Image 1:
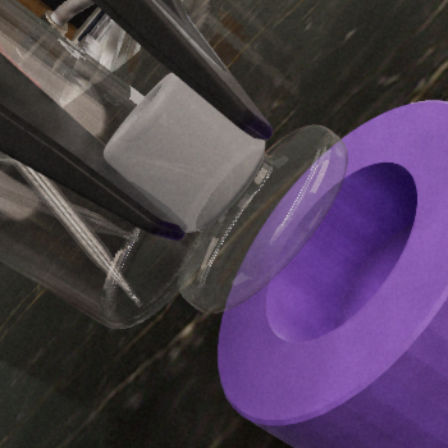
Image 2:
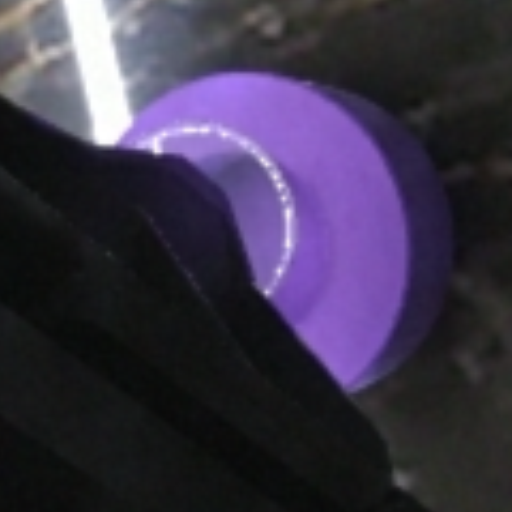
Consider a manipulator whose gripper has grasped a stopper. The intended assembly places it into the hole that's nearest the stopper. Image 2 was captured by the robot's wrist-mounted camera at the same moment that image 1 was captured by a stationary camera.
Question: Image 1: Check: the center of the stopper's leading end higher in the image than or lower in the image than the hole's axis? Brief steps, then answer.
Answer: Leading end at (273, 227), hole at (336, 248)
Gap along the axis ≈ 14.7 mm
Pushed straight in, it lands at (333, 271)
Its miss has a component of 20.4 px toward the bottom of the picture
Scale that way ≈ 5.5 px/mm
Offset = 20.4 / 5.5 = 3.7 mm
So: Lower

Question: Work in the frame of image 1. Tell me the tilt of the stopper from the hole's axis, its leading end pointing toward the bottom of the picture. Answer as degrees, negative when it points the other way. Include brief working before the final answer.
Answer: Leading end at (273, 227)
30 mm back along its center line: (140, 114)
If it were straight, that would be at (135, 125)
The difference has a component of 11.9 px toward the top of the picture
At about 6.2 px/mm, that's 11.9 / 6.2 = 1.9 mm
Its rear end leans asin(1.9 / 30) = 4° that way, so its leading end points toward the bottom of the picture
So: 4

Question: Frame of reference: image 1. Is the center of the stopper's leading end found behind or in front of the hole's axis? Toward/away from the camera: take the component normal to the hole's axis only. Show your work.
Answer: Image 1: leading end at (273, 227), hole at (336, 248)
Image 2: leading end at (200, 223), hole at (232, 250)
Let g be the gap along the axis, d the offset away from image 1's camera, and s the offset downward in image 1
s ≈ 3.7 mm
In image 1 it looks 10.8 mm out along the axis: 0.88 g + 0.48 d - 0.01 s = 10.8
In image 2 it looks -5.5 mm across the axis (down is positive): 0.84 d - 0.54 s = -5.5
Solving: g = 14.6 mm, d = -4.2 mm
So: In front

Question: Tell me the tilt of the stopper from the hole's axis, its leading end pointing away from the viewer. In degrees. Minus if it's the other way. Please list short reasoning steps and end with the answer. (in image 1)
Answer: If it were straight, the stopper would be seen about 65° from end-on
It's seen about 72° from end-on
Its rear end leans 72 - 65 = 7° away from the viewer, so its leading end points toward the viewer
So: -7
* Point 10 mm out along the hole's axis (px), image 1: (297, 218)
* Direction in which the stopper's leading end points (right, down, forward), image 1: [0.73, 0.63, 0.25]
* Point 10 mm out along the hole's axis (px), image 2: (210, 252)
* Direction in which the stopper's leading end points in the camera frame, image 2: [0.51, -0.19, 0.84]
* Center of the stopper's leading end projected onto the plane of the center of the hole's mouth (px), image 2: (233, 221)
